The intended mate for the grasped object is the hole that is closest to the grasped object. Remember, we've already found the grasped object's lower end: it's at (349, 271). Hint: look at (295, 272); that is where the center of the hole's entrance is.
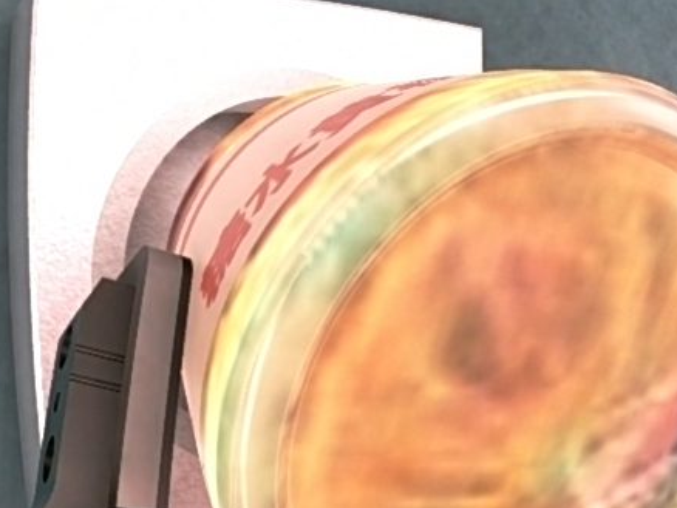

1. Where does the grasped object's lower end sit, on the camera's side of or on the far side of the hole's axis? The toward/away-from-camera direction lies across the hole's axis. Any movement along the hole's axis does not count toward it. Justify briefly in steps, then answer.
Leading end at (349, 271), hole at (295, 272)
Gap along the axis ≈ 36.8 mm
Pushed straight in, it lands at (268, 263)
Its miss has a component of 27.7 px towards the camera
Scale that way ≈ 3.78 px/mm
Offset = 27.7 / 3.78 = 7.3 mm
So: camera's side
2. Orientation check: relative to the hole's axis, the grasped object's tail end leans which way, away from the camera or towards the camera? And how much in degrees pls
towards, 5 degrees
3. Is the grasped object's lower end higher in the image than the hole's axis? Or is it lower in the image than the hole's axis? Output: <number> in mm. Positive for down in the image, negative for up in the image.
-1.3
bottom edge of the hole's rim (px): (278, 445)
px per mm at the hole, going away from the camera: 3.7
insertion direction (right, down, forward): [-0.53, -0.10, 0.84]
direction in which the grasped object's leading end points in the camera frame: [-0.41, -0.34, 0.85]
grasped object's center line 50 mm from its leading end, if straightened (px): (530, 290)
